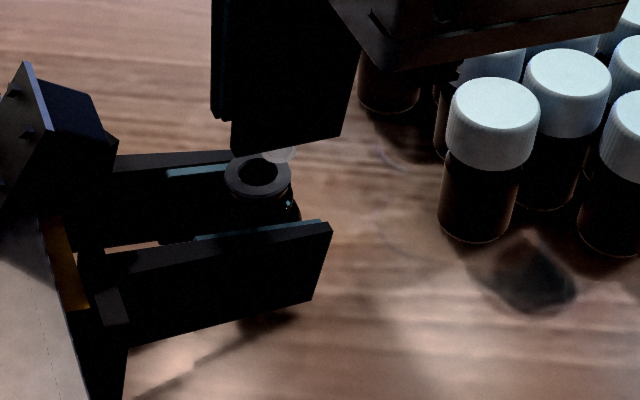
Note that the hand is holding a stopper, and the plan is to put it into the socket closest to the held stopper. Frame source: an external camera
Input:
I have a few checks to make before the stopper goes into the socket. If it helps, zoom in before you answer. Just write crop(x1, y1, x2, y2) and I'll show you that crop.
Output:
crop(210, 90, 330, 210)
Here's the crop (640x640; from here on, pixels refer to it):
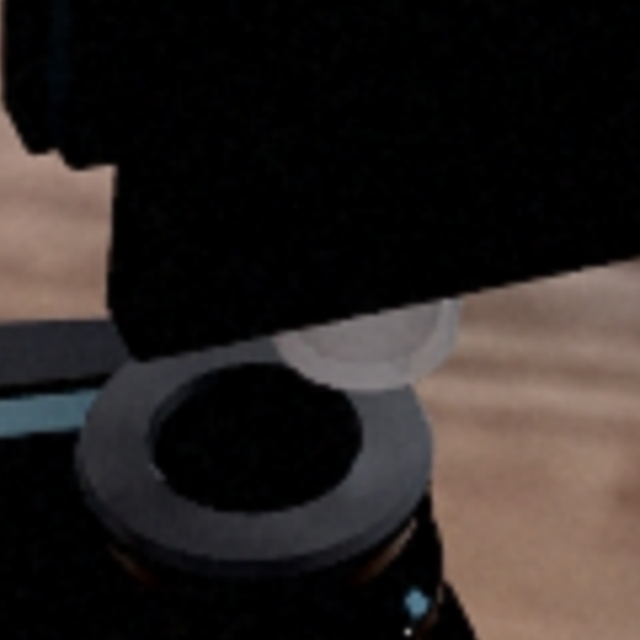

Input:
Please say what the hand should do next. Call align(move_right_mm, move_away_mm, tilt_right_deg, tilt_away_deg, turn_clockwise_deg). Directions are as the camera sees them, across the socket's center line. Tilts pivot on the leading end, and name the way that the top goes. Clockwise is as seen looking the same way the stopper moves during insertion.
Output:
align(-6.0, -2.0, -2, 3, 0)
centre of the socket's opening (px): [254, 437]
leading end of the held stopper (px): [363, 325]
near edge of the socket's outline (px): [256, 510]
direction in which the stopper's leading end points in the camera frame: [-0.06, 0.66, 0.75]

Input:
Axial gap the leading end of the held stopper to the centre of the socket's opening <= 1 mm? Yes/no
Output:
no
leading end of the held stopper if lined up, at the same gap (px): [250, 355]
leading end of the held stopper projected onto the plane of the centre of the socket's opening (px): [366, 407]
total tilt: 3.3 degrees
